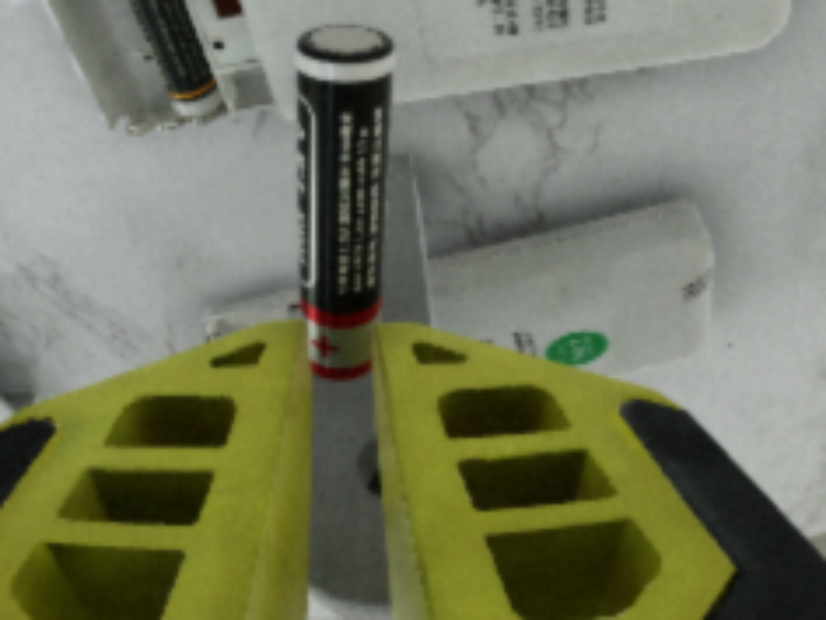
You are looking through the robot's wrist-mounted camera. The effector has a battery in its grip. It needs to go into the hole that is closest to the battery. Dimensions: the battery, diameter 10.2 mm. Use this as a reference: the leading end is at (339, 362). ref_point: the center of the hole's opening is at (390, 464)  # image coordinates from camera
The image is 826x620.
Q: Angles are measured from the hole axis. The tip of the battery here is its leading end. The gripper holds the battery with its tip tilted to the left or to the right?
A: The tip is tilted to the left.
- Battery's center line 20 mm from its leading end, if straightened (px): (302, 270)
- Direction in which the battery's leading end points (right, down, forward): [-0.01, 0.87, 0.50]
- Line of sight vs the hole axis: 26°
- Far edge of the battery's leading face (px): (328, 338)
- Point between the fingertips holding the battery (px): (341, 336)
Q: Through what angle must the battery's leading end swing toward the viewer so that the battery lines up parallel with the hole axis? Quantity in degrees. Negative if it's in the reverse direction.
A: -11
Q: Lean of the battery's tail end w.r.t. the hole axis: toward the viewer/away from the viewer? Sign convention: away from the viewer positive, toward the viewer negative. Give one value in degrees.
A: 11
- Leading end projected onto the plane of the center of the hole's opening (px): (375, 451)
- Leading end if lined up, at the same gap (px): (357, 377)
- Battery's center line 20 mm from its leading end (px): (341, 237)
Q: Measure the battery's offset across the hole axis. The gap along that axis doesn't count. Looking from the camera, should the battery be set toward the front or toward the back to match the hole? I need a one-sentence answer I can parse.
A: It should be set toward the front.
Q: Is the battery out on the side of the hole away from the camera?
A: Yes
